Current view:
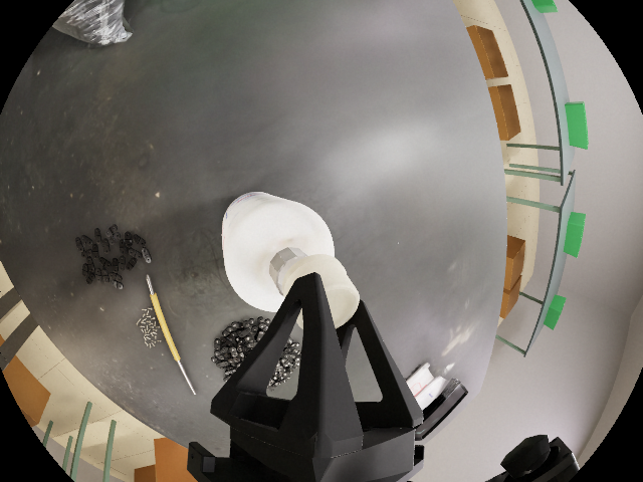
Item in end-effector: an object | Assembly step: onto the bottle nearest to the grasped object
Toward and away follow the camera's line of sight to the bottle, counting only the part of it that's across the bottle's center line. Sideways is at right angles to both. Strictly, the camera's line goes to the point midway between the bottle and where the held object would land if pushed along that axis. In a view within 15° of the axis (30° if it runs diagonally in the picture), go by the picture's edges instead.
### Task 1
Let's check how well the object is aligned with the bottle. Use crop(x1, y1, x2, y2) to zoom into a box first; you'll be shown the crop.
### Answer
crop(230, 220, 350, 340)
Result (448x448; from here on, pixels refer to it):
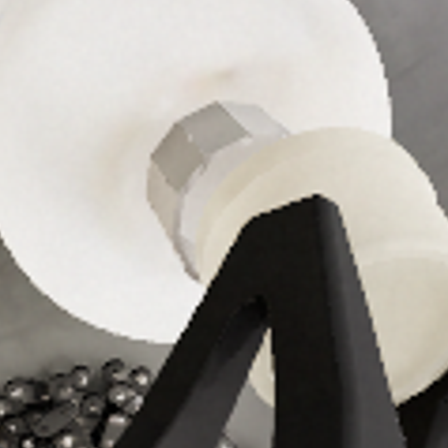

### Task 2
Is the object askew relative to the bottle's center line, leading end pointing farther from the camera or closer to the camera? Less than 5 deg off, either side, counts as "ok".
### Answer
Closer

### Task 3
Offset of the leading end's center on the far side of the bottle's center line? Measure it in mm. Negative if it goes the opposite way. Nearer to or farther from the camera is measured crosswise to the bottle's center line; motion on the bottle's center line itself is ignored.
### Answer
-2

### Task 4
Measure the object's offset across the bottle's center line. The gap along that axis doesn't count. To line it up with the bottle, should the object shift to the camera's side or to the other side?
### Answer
the other side

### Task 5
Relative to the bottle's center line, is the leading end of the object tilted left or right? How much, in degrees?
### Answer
11.0 deg right

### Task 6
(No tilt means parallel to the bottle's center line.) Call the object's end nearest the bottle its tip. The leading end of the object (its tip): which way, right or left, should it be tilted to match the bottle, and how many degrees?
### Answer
Left, 11.0°

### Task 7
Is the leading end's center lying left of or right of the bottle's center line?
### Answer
Right

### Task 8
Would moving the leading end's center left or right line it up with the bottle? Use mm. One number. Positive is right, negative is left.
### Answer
-5
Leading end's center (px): [312, 230]
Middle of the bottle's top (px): [259, 219]
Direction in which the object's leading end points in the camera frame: [-0.35, -0.49, 0.80]
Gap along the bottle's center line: 17 mm
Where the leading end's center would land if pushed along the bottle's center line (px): [276, 193]
